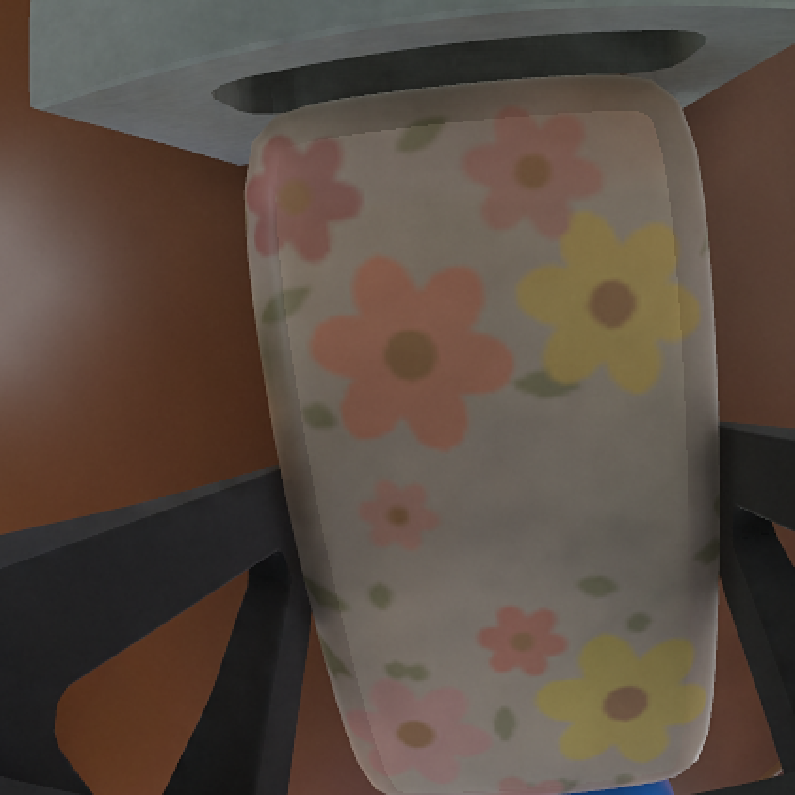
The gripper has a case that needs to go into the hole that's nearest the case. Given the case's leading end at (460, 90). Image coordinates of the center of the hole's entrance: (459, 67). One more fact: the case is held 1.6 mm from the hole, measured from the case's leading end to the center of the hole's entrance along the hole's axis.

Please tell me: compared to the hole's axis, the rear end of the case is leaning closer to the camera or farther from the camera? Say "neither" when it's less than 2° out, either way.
neither
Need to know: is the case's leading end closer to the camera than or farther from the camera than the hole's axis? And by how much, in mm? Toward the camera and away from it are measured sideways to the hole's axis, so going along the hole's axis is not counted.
6.0 mm farther
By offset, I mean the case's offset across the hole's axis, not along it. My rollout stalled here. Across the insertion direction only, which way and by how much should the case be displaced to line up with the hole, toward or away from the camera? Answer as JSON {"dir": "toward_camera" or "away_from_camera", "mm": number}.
{"dir": "toward_camera", "mm": 6.0}
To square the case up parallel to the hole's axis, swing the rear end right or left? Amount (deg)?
0.6° right
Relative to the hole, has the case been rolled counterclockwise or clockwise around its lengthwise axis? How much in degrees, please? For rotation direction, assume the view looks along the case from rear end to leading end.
2.0° counterclockwise
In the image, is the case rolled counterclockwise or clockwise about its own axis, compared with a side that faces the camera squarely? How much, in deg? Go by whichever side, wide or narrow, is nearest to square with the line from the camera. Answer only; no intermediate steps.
1.9° counterclockwise
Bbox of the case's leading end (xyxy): [263, 62, 655, 126]
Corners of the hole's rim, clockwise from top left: (194, 89), (722, 29), (670, 72), (253, 119)
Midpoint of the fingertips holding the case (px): (504, 485)
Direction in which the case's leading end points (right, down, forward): [-0.10, -0.98, -0.19]
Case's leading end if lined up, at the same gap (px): (461, 79)
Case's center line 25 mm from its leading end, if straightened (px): (481, 278)
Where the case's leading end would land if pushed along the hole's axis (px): (459, 78)
